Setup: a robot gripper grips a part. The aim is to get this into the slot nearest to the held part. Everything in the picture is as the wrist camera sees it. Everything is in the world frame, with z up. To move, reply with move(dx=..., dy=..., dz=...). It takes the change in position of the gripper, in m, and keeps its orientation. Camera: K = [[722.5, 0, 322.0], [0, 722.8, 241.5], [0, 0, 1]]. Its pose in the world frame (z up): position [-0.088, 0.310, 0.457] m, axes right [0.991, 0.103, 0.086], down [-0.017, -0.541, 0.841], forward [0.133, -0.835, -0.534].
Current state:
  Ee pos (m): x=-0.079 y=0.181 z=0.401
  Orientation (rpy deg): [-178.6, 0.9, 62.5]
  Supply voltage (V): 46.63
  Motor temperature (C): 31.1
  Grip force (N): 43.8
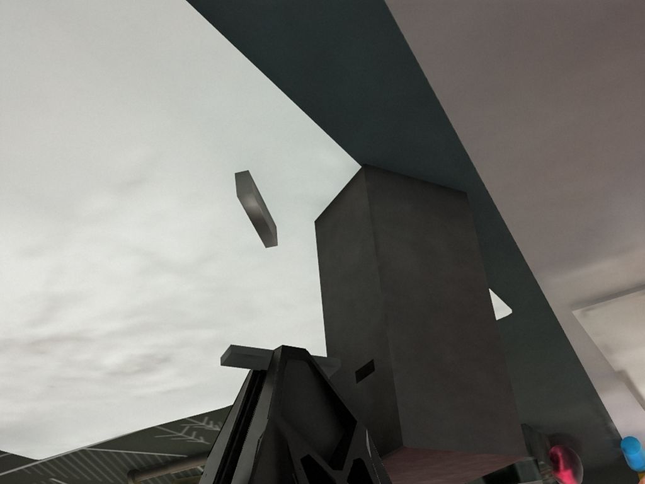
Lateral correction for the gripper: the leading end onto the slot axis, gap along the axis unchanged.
move(dx=0.001, dy=0.002, dz=0.001)

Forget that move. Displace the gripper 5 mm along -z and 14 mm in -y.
move(dx=0.000, dy=-0.014, dz=-0.005)
